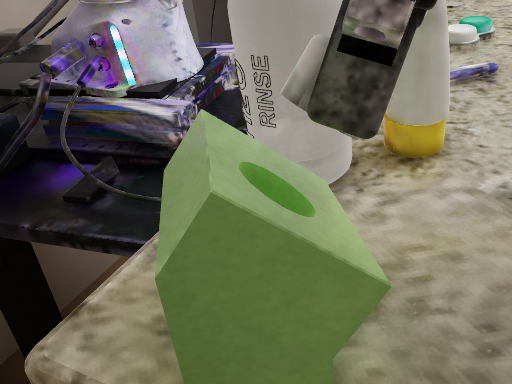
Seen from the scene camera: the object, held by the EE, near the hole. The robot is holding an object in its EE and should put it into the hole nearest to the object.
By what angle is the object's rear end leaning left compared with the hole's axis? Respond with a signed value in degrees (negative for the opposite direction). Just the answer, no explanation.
3
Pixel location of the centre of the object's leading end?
(319, 116)
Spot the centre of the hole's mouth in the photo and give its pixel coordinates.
(277, 188)
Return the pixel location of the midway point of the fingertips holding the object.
(341, 126)
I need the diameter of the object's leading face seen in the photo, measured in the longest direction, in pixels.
92 px
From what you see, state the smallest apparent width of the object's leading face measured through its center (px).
6 px
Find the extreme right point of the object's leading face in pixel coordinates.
(358, 140)
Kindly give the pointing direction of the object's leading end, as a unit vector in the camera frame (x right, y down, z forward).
[-0.50, 0.83, 0.24]
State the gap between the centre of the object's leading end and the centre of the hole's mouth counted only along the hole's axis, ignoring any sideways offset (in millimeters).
29.3 mm
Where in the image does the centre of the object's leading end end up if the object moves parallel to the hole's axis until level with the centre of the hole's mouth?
(271, 186)
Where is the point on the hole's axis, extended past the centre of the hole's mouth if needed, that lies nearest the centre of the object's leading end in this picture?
(324, 119)
